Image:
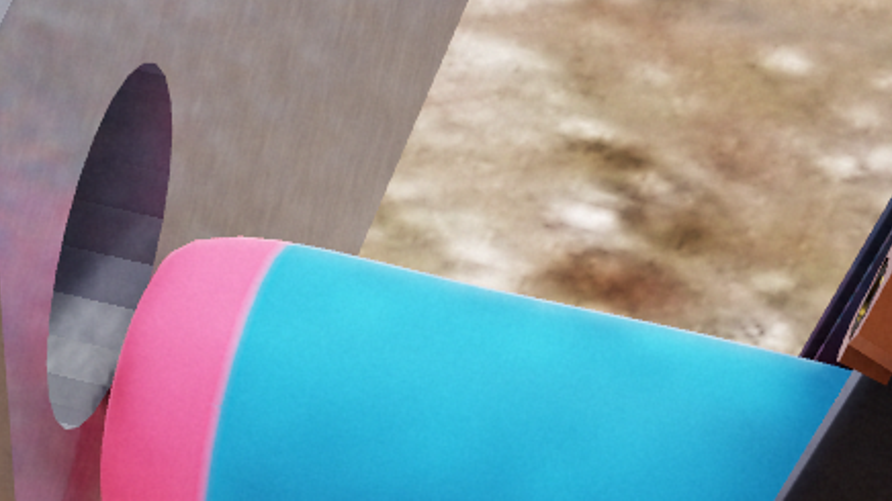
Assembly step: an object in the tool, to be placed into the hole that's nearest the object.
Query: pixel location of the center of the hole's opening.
(110, 245)
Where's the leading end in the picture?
(139, 394)
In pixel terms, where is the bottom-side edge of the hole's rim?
(67, 429)
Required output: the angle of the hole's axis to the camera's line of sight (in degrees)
75°
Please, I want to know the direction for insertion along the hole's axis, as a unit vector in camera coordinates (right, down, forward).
[-0.95, -0.21, 0.24]
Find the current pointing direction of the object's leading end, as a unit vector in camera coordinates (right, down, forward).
[-0.96, -0.19, 0.22]
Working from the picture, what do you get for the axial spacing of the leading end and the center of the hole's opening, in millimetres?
2.3 mm
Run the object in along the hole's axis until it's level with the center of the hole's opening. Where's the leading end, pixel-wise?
(115, 388)
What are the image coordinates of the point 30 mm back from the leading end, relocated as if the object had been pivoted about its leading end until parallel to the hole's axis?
(466, 472)
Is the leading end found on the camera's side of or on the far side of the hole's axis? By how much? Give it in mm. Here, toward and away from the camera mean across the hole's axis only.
far side, 12.9 mm
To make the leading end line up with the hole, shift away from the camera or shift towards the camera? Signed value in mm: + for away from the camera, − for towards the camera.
-12.9
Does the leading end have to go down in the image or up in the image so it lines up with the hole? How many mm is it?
up, 12.0 mm
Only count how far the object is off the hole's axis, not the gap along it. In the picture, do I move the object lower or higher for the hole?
Move it higher in the picture.
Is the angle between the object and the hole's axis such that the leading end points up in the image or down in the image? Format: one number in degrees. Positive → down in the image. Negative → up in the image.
1
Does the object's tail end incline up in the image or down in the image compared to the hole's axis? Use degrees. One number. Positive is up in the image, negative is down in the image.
1
